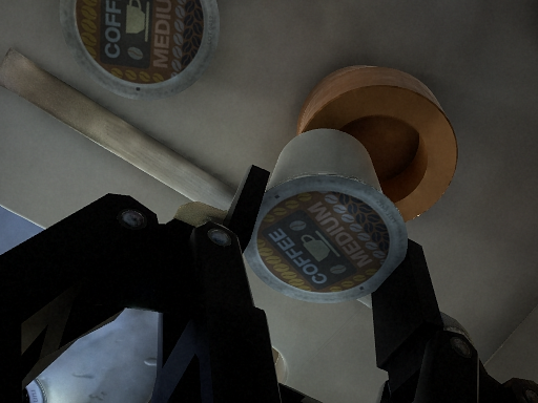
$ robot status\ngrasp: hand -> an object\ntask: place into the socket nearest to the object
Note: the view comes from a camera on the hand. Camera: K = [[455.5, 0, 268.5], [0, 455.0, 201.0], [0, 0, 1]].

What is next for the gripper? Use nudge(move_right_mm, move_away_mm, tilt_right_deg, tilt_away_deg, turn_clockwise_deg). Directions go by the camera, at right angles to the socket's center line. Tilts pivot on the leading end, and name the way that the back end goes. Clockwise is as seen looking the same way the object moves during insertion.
nudge(19.7, 3.8, 0, -4, 0)
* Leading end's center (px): (323, 170)
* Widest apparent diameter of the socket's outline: 105 px
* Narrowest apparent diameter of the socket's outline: 92 px
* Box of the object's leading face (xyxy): [276, 127, 372, 209]
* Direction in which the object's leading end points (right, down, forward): [0.11, -0.57, 0.82]
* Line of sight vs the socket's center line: 27°
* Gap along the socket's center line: 0.0103 m
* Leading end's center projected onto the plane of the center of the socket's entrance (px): (324, 159)
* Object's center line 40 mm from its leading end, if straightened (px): (321, 229)
